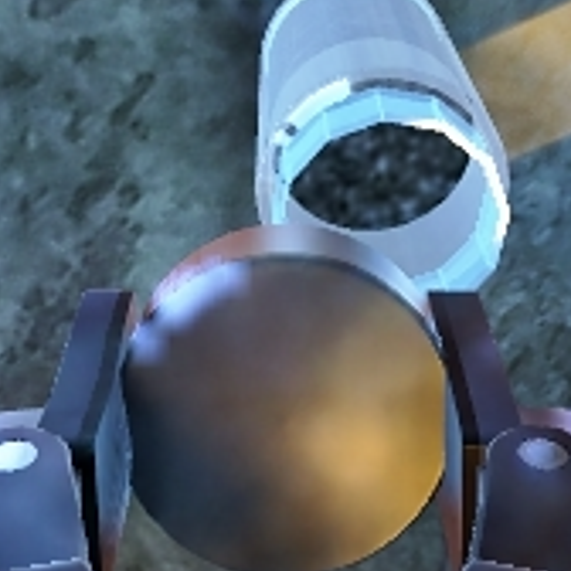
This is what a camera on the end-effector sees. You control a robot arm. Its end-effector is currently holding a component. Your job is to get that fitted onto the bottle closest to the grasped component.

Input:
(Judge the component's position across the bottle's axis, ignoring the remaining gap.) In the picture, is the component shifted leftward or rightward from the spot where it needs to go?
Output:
It's shifted leftward.
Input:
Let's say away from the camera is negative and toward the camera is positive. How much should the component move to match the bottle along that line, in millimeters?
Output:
+8.0 mm
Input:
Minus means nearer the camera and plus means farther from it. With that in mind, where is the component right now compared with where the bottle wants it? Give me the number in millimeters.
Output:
+8.0 mm
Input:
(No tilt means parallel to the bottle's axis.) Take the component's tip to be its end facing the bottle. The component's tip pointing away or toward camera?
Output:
away
